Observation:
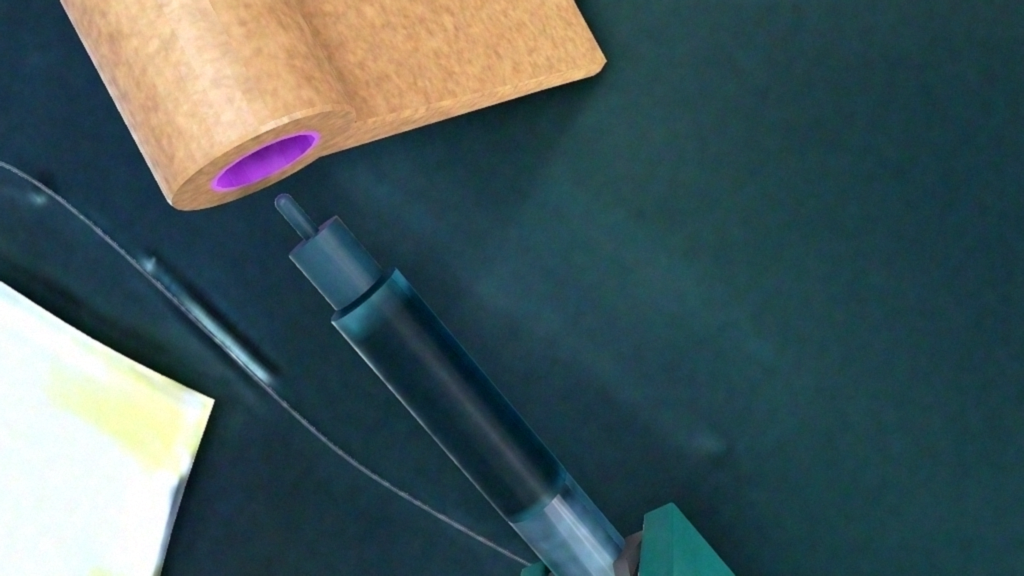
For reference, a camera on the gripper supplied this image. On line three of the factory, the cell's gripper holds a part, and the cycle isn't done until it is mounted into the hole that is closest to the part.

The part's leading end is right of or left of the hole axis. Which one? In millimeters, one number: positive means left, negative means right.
0.6
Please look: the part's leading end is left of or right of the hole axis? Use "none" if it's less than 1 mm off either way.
none
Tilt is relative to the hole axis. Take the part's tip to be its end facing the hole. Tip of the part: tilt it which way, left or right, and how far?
12.5° to the right
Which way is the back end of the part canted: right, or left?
It's canted right.
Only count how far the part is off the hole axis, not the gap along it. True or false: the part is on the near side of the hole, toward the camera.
True
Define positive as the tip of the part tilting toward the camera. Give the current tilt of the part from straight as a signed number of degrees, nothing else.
14.5
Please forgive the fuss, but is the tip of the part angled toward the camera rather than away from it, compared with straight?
Yes
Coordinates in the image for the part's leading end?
(278,195)
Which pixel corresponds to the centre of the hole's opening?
(266,161)
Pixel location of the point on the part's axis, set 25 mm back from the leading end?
(426,367)
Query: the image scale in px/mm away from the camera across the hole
2.3
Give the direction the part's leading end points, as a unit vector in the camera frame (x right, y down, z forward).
[-0.61, -0.75, -0.26]
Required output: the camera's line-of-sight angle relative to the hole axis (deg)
75.9 degrees
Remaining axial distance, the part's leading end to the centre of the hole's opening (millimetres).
4.3 mm
